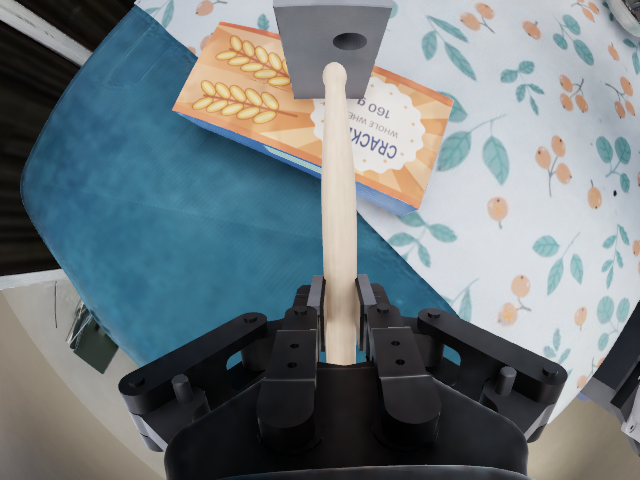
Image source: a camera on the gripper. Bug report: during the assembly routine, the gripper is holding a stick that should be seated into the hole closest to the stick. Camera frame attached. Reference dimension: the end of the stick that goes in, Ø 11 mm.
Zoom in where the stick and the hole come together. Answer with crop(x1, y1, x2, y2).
crop(280, 30, 410, 160)
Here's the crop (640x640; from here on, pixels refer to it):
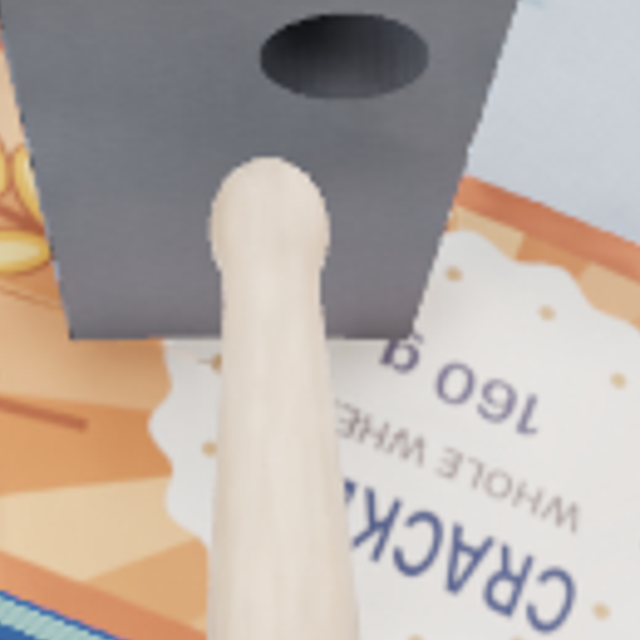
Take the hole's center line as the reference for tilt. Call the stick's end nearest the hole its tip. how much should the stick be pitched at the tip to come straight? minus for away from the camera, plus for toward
-9°
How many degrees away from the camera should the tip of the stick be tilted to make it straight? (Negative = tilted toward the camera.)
9°
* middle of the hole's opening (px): [344, 58]
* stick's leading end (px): [266, 161]
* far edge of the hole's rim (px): [344, 100]
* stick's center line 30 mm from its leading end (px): [278, 461]
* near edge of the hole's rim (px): [344, 12]
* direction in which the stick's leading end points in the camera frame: [-0.03, -0.98, -0.20]
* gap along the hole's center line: 12 mm
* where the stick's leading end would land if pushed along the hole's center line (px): [263, 59]
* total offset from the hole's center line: 8 mm
